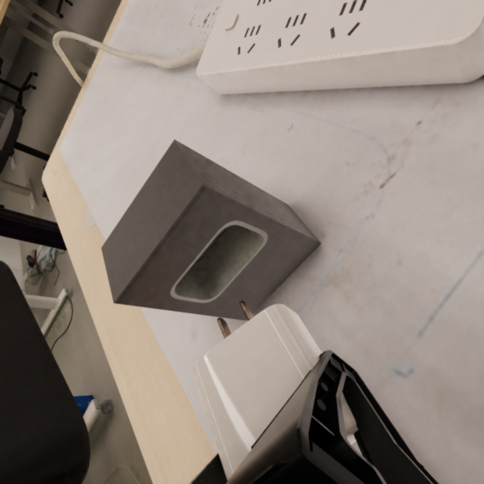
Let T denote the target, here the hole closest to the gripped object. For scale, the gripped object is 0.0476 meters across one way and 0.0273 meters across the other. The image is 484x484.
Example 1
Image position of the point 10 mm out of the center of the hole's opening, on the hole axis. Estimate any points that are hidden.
[227, 280]
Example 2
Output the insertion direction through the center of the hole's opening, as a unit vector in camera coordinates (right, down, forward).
[-0.42, -0.66, 0.63]
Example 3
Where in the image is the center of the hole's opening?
[219, 265]
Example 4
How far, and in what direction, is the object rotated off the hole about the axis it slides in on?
15 degrees clockwise
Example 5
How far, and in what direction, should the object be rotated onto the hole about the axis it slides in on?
15 degrees counterclockwise
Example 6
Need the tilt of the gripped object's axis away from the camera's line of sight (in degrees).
59 degrees
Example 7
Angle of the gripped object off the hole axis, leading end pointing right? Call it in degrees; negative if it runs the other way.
+1
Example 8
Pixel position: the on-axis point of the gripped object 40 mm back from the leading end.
[270, 393]
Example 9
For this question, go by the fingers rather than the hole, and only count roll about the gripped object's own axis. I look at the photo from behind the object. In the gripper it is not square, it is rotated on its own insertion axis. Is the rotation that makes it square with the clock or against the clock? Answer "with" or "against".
against
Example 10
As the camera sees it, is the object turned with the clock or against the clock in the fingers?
with
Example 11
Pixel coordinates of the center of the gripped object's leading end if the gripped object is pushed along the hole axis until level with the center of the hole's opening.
[211, 270]
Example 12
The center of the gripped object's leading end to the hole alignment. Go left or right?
Right
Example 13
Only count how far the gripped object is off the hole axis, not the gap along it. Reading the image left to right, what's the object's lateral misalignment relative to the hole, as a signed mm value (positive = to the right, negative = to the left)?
-5 mm
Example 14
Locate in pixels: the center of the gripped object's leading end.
[231, 310]
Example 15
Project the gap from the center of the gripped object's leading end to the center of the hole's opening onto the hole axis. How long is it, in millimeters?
26 mm
